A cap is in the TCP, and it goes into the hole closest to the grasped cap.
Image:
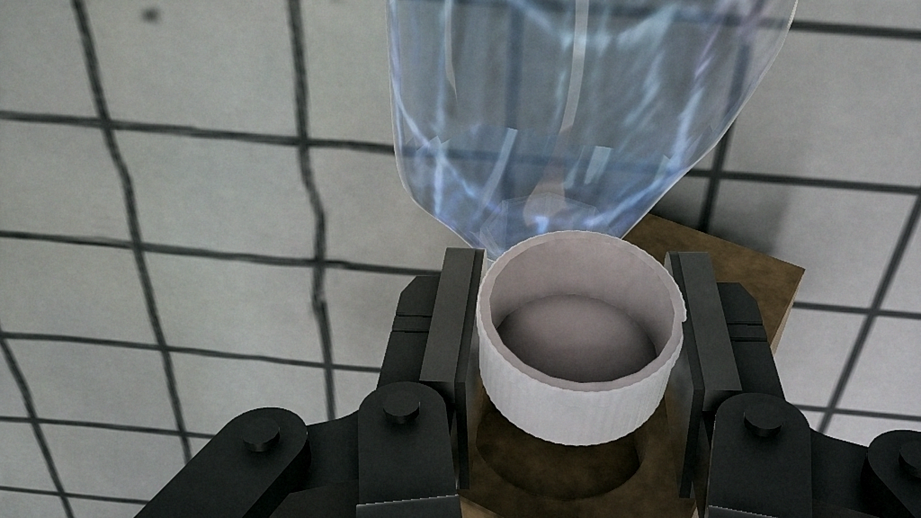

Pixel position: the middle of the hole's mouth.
(559, 424)
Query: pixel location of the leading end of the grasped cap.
(571, 367)
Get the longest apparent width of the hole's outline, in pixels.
179
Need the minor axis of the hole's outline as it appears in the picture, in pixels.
137
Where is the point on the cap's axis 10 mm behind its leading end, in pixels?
(577, 331)
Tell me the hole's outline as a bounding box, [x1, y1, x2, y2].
[470, 359, 648, 499]
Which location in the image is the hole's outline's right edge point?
(648, 440)
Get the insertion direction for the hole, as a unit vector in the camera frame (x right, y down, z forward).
[-0.03, 0.75, 0.65]
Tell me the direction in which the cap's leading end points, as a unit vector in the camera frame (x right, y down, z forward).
[0.00, 0.66, 0.75]
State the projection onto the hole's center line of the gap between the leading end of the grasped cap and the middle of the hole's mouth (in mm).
17.2
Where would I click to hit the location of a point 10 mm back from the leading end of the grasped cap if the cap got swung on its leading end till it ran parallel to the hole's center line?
(578, 324)
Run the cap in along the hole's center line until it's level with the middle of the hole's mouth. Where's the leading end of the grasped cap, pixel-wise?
(561, 433)
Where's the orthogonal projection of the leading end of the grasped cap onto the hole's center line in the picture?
(569, 358)
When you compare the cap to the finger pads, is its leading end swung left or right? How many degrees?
3° left
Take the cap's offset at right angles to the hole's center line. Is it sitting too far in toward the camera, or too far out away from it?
Too far in toward the camera
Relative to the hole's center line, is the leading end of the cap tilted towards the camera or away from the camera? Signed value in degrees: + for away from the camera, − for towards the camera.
8
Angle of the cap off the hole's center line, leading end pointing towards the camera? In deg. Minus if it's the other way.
-8
